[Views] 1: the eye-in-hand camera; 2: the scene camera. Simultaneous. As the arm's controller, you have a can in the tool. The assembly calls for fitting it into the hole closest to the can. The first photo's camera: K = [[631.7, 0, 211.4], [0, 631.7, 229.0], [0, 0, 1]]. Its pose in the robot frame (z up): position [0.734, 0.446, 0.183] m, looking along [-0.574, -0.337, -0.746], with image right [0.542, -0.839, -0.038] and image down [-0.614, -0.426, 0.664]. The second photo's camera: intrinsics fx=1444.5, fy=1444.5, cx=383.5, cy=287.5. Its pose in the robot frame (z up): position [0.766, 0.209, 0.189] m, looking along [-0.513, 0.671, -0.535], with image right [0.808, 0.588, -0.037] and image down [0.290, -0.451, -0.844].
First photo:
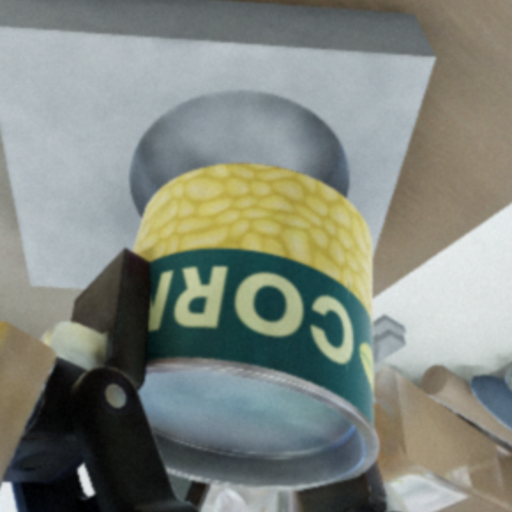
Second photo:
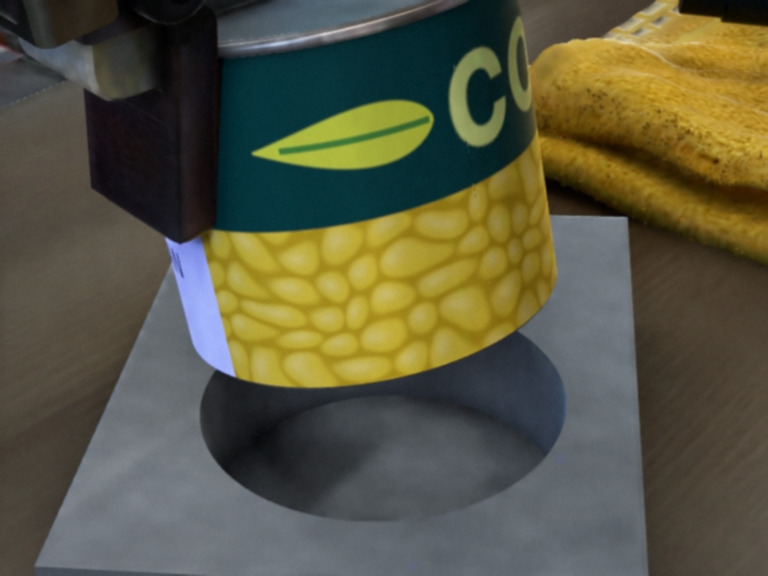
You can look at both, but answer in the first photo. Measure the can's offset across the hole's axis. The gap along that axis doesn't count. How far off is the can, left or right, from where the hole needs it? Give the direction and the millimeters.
4.6 mm right
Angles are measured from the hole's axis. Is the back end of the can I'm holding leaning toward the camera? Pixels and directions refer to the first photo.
No.
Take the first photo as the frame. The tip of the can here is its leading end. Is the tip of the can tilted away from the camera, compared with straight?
No
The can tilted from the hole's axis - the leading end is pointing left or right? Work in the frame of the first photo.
right
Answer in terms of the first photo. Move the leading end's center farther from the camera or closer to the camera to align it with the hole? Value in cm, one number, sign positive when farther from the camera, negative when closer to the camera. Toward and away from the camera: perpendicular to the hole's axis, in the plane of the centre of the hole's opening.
-0.06
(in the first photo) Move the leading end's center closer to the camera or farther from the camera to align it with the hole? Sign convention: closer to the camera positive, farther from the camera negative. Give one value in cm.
0.06
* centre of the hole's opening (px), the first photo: [238, 187]
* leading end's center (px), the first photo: [254, 245]
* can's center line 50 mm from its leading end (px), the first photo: [229, 413]
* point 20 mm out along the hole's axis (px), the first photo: [238, 231]
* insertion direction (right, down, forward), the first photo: [0.04, -0.66, 0.75]
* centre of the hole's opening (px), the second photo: [382, 398]
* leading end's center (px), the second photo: [373, 297]
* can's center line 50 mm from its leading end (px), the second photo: [317, 17]
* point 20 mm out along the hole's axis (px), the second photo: [378, 308]
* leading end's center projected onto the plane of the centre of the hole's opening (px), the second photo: [378, 413]
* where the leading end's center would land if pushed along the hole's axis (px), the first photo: [253, 189]
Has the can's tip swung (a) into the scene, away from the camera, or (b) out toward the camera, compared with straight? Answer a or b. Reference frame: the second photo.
b
